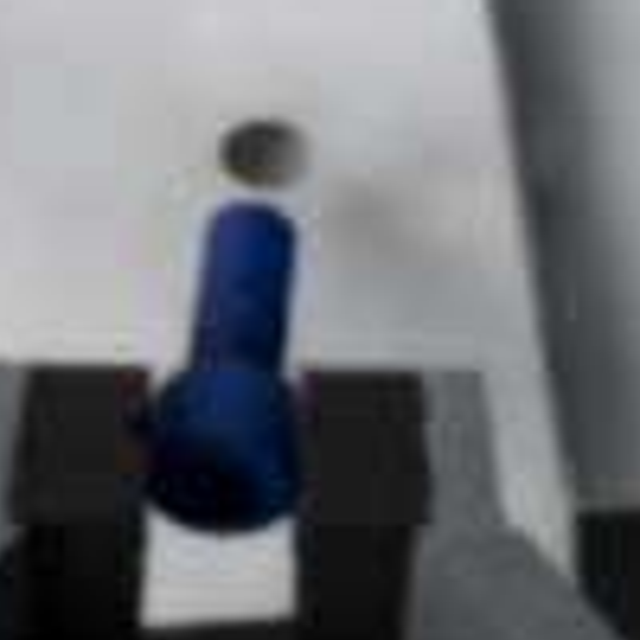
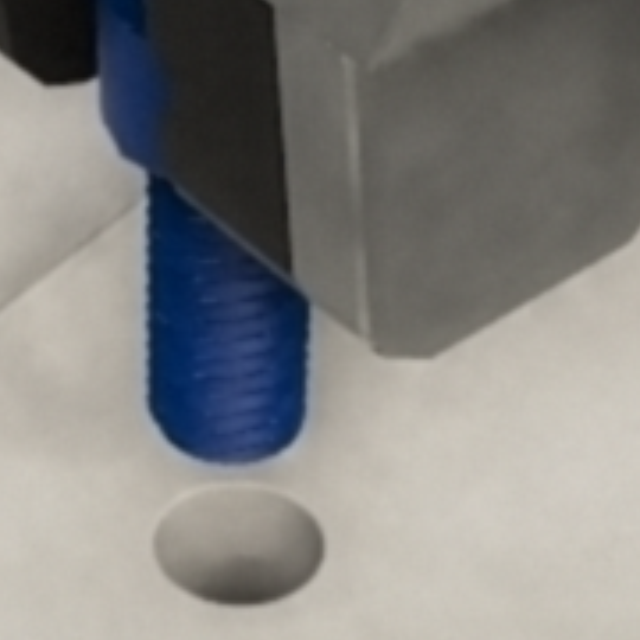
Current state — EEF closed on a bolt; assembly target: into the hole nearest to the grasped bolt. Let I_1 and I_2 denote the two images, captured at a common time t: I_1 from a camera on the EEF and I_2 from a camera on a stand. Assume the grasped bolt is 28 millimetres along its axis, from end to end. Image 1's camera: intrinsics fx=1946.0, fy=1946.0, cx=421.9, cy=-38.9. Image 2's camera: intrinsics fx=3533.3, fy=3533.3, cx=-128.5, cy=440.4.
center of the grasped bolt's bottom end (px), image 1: (252, 231)
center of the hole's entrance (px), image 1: (268, 157)
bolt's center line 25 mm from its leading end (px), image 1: (224, 454)
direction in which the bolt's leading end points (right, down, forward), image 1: [0.02, -0.60, 0.80]
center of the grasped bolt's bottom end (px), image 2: (226, 409)
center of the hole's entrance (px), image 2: (238, 541)
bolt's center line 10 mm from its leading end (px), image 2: (229, 266)
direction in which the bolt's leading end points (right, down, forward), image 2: [0.06, 0.70, 0.71]
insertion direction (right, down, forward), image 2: [0.05, 0.72, 0.69]
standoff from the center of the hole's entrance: 11.3 mm
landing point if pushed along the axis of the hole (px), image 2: (221, 562)
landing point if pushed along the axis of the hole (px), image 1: (261, 143)

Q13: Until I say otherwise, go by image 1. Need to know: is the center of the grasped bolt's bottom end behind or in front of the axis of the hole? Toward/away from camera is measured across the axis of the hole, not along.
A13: in front

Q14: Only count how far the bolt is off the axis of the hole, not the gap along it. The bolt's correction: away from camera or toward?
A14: Away from the camera.
